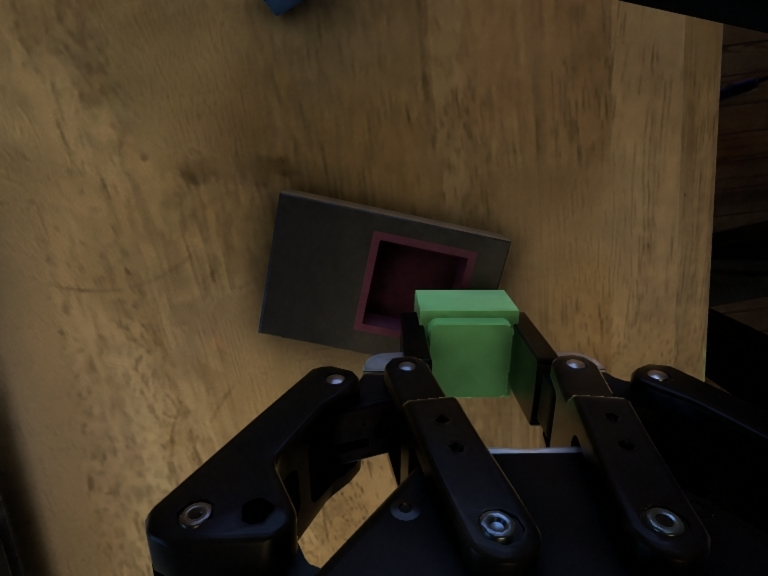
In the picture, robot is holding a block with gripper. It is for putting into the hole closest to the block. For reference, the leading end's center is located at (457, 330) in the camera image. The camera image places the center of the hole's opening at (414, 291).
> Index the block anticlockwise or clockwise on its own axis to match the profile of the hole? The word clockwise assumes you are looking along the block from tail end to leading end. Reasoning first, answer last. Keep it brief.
Across its leading end, its midline runs from (413, 330) to (500, 330)
Matched to the hole, that would run from (414, 322) to (498, 338)
So it's rolled about 11° anticlockwise
Answer: clockwise
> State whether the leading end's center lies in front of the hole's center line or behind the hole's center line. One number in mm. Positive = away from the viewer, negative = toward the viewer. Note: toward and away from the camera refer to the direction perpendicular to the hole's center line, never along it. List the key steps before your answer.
Leading end at (457, 330), hole at (414, 291)
Gap along the axis ≈ 5.6 mm
Pushed straight in, it lands at (454, 325)
Its miss has a component of 44.5 px away from the viewer
Scale that way ≈ 2.57 px/mm
Offset = 44.5 / 2.57 = 17.3 mm
Answer: 17.3
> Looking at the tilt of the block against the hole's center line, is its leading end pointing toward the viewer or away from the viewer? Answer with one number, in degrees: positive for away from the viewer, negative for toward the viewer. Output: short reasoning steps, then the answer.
If it were straight, the block would be seen about 22° from end-on
It's seen about 26° from end-on
Its tail end leans 26 - 22 = 4° away from the viewer, so its leading end points toward the viewer
Answer: -4
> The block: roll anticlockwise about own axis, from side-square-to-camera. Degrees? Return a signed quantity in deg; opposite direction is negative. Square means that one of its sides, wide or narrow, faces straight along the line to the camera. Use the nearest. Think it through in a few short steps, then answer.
Across its leading end, its midline runs from (413, 330) to (500, 330)
Square to the camera, that would run from (416, 346) to (498, 314)
So it's rolled about 23° clockwise
Answer: -23
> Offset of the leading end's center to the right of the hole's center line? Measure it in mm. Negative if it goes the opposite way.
10.4
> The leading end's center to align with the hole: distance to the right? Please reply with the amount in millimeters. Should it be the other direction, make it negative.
-10.4
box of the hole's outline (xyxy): [362, 239, 468, 340]
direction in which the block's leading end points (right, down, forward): [-0.03, -0.33, 0.94]
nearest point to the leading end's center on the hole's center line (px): (415, 295)
